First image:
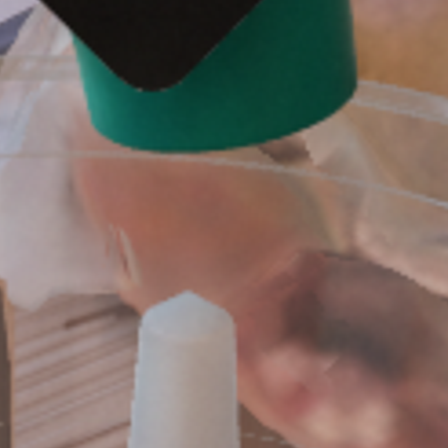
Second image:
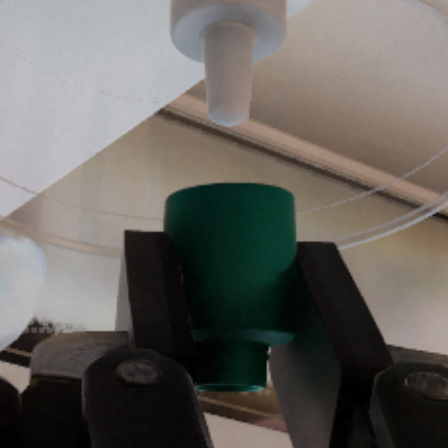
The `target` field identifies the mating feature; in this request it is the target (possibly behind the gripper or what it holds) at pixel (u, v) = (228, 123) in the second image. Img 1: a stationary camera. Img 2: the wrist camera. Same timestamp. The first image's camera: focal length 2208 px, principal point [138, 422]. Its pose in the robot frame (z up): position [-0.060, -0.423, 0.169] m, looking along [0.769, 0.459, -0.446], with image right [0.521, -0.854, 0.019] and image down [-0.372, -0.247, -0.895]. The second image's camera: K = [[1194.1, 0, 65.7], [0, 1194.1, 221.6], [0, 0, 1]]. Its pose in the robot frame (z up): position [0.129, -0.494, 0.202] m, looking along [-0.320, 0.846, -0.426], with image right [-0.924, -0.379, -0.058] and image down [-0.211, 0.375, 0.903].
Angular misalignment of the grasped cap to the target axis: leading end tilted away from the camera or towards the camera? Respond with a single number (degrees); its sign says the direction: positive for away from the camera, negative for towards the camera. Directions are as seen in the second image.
-11
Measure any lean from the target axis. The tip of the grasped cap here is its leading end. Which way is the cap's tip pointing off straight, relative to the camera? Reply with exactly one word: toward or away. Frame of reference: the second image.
toward
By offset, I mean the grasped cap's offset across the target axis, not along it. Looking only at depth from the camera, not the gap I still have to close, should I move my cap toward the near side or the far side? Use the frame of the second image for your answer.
Toward the far side.
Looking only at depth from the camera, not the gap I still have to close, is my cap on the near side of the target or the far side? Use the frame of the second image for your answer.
It's on the near side.
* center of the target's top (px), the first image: [188, 299]
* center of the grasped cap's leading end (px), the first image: [225, 104]
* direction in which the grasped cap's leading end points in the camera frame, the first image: [0.17, 0.89, 0.42]
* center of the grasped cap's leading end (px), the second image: [229, 196]
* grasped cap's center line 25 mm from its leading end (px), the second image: [227, 372]
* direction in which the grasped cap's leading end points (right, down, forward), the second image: [0.04, -0.97, 0.24]
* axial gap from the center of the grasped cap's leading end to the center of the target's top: 1.30 cm
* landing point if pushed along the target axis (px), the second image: [229, 117]
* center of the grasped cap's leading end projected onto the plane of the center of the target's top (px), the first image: [217, 300]
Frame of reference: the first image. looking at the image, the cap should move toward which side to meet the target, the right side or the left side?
the left side
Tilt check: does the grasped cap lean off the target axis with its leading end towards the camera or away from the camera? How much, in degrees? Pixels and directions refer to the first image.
towards, 1 degree
